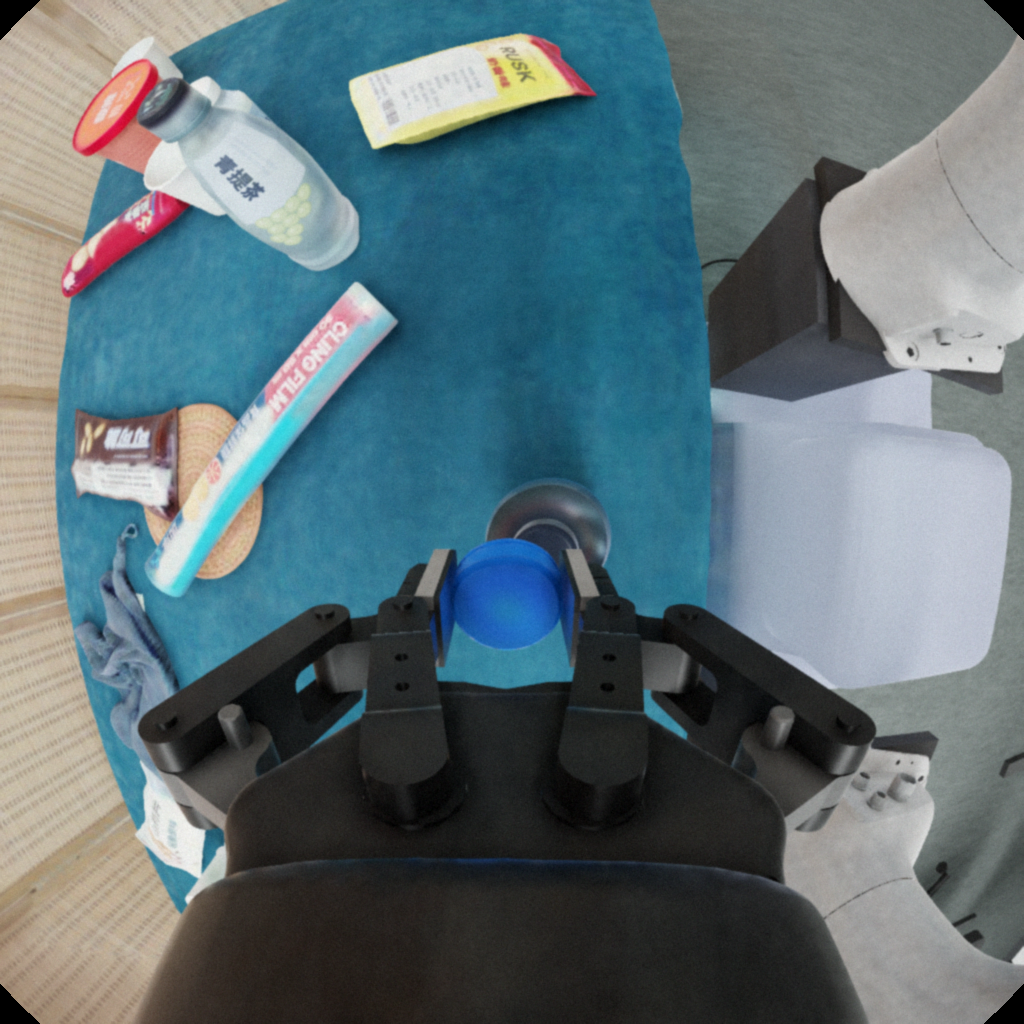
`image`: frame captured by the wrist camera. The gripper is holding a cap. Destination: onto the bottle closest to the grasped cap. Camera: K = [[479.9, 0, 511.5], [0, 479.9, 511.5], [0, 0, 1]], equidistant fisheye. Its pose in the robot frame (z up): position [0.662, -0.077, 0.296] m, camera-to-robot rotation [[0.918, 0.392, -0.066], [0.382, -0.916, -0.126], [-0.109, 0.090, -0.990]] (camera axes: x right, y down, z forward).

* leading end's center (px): (507, 584)
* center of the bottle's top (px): (543, 558)
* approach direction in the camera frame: [0.11, -0.09, 0.99]
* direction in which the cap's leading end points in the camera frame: [-0.01, -0.31, 0.95]
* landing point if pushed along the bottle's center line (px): (519, 561)
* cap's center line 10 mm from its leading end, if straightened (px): (503, 592)
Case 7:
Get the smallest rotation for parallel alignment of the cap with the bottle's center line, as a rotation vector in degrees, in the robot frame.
[-9, -11, 0]
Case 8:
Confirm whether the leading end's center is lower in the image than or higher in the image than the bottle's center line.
lower
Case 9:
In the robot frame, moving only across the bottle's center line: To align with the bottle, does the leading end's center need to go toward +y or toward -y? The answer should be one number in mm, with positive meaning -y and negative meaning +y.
-5.1
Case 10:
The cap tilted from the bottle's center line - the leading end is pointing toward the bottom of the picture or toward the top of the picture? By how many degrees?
13° up
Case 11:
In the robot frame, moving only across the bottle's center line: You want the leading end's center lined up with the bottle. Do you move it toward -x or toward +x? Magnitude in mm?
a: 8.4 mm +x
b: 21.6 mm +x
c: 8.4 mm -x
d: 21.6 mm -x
a
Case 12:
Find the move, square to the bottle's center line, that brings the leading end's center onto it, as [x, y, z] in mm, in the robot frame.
[8.4, 5.1, 0.0]
